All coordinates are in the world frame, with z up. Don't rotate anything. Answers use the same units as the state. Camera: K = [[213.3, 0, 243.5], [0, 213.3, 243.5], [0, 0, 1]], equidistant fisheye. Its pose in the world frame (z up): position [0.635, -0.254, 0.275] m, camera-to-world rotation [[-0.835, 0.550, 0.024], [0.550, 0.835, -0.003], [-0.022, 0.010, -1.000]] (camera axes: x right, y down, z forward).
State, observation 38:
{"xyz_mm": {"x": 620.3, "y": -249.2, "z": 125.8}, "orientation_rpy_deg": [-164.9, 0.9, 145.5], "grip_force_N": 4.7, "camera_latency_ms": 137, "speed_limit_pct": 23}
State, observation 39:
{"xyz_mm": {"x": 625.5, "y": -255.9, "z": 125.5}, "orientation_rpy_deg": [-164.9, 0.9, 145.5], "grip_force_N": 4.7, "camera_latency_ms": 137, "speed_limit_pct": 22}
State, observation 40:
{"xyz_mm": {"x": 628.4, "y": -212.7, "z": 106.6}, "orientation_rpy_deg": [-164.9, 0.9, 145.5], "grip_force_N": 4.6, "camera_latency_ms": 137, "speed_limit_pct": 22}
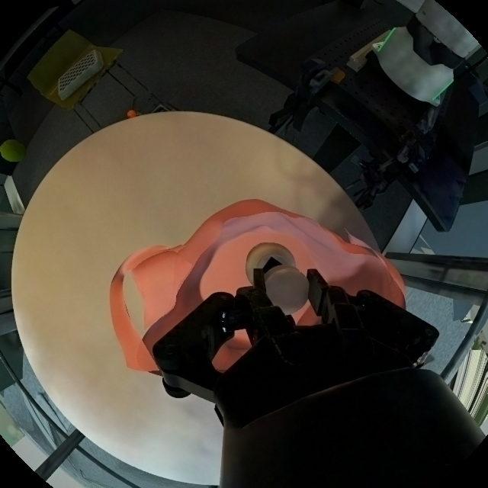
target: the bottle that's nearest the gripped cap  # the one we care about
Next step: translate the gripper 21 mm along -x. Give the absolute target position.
{"x": 607.4, "y": -212.7, "z": 106.6}

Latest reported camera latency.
137 ms

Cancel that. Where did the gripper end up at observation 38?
{"x": 620.3, "y": -249.2, "z": 125.8}

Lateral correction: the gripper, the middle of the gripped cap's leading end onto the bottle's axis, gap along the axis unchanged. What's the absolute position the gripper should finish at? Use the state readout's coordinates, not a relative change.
{"x": 626.6, "y": -222.0, "z": 106.6}
